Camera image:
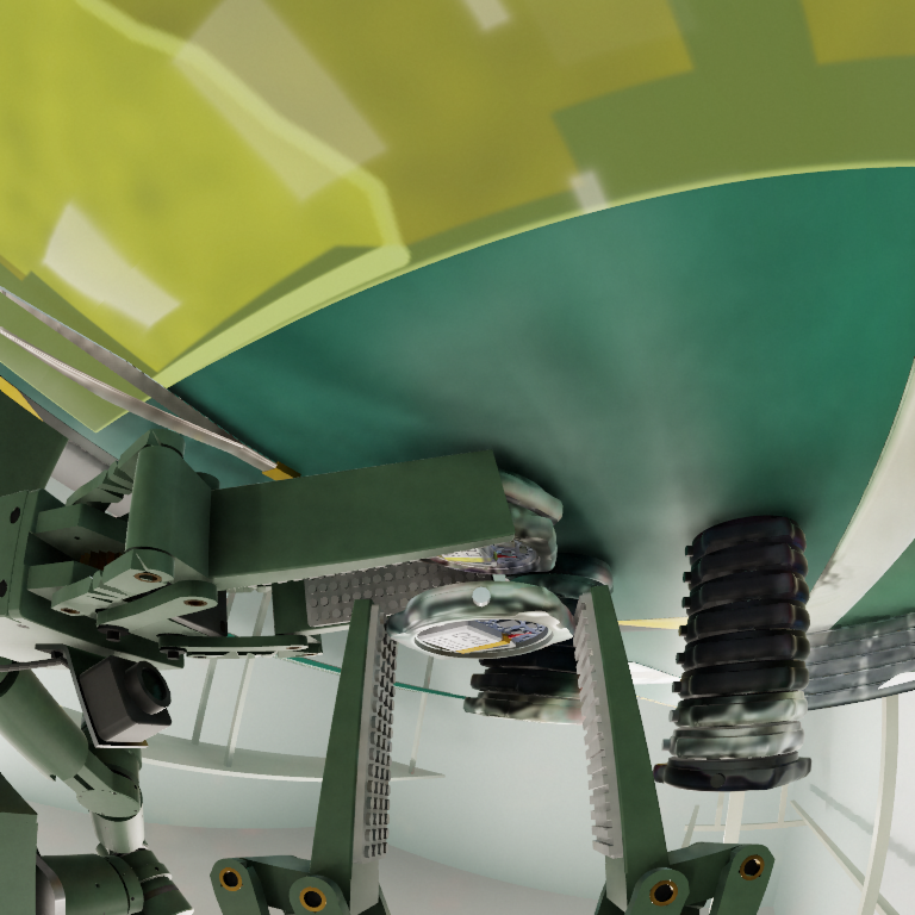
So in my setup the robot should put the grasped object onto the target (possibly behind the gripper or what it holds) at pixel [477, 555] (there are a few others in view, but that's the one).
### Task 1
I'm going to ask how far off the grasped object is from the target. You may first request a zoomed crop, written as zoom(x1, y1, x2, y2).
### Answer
zoom(300, 390, 640, 730)
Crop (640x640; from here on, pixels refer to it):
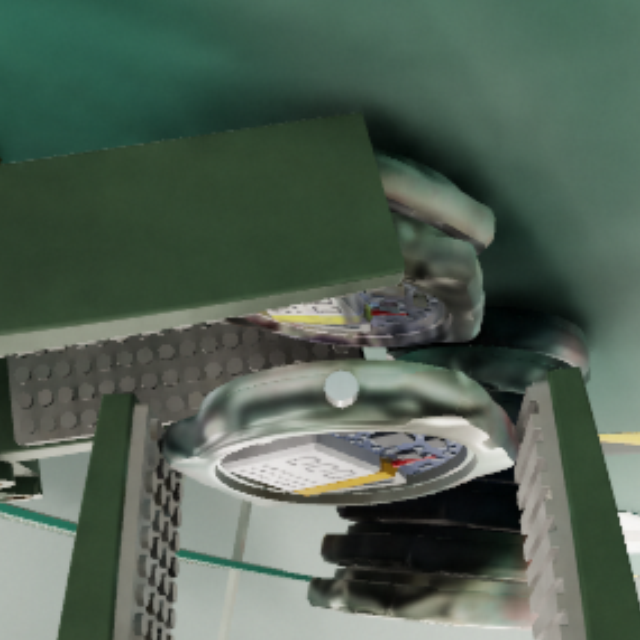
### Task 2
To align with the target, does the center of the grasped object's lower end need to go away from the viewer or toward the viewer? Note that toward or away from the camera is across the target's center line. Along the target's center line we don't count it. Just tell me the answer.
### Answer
Away
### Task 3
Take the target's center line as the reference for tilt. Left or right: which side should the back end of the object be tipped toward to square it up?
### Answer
Left
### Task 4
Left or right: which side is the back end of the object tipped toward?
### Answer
Right
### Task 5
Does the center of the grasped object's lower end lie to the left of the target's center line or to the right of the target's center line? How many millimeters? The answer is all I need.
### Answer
Right, 3.8 mm
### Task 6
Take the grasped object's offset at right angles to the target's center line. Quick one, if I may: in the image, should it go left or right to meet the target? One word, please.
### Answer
left
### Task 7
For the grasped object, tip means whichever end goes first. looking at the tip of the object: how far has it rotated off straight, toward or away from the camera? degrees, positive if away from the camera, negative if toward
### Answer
+9°
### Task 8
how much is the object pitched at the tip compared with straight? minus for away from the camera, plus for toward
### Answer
-9°
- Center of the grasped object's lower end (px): [344, 412]
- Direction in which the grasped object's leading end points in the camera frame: [-0.01, -0.78, 0.63]
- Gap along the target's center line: 17.3 mm
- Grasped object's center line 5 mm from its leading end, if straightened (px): [339, 444]
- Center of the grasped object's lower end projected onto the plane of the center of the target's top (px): [358, 304]
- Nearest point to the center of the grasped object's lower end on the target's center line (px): [318, 415]
